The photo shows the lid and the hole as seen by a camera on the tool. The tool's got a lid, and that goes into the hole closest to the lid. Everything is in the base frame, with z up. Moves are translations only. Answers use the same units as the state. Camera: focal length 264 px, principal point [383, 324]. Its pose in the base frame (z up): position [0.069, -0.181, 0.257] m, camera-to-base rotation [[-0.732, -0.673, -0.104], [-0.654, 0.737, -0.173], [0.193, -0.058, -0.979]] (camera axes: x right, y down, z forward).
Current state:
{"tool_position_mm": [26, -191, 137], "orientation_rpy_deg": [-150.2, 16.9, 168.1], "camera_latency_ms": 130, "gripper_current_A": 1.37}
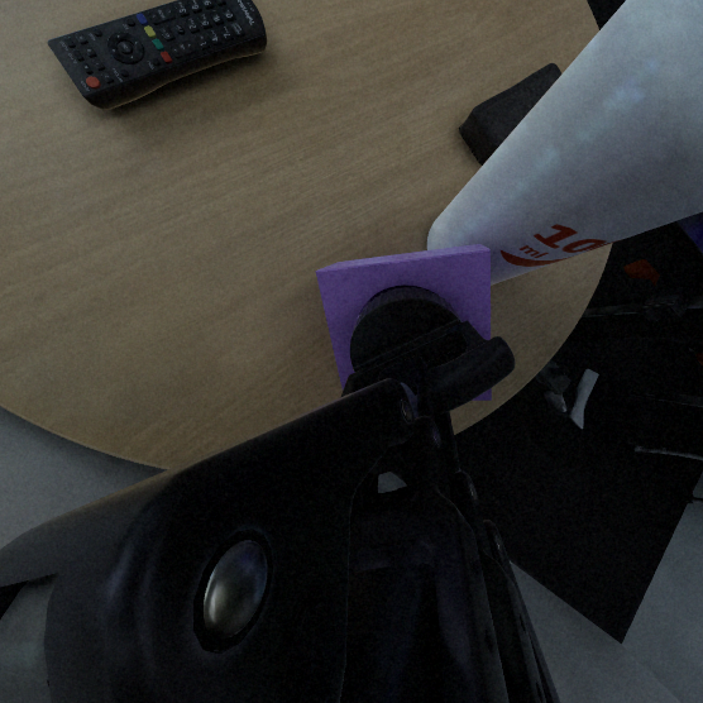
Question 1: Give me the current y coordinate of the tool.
-191 mm
